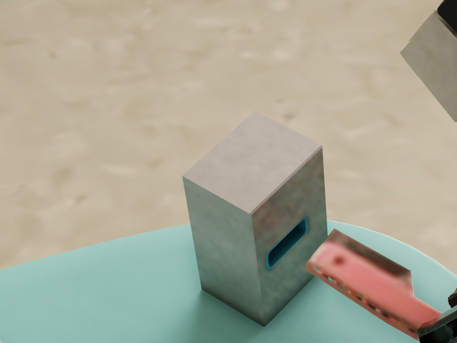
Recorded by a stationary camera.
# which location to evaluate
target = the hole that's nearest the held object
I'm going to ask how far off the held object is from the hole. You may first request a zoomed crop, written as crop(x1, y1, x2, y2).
crop(210, 103, 450, 343)
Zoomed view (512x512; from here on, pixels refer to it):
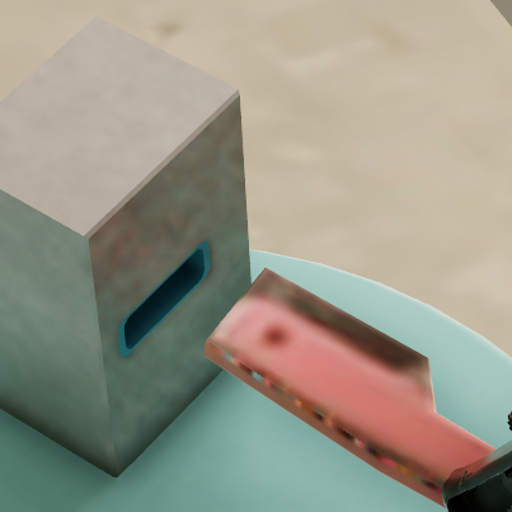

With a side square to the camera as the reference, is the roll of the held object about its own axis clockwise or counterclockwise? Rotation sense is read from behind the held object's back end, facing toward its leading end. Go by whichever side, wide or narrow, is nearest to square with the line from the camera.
clockwise

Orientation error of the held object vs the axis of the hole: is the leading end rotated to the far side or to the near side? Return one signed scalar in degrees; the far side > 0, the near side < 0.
-4

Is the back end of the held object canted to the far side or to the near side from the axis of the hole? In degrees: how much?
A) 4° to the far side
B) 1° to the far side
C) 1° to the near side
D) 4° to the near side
A

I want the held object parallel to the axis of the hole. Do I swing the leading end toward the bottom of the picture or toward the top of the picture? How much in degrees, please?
down, 1°

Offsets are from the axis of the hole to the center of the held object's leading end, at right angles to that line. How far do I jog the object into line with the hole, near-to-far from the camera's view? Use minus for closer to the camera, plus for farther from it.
-9 mm

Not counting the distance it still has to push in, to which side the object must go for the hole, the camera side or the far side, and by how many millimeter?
To the camera side, 9 mm.

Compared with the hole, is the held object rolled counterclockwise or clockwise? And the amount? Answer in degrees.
counterclockwise, 1°

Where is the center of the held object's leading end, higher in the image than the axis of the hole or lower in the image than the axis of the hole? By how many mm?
higher, 4 mm

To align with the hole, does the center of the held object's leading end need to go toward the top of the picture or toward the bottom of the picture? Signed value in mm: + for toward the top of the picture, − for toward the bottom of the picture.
-4

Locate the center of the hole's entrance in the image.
(164,298)

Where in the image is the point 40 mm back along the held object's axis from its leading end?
(448,434)

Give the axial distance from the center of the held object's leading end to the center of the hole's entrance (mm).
7 mm

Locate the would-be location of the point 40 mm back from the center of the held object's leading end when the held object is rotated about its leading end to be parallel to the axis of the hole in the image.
(445,429)

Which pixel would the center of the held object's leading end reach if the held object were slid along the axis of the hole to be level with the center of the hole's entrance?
(198,290)
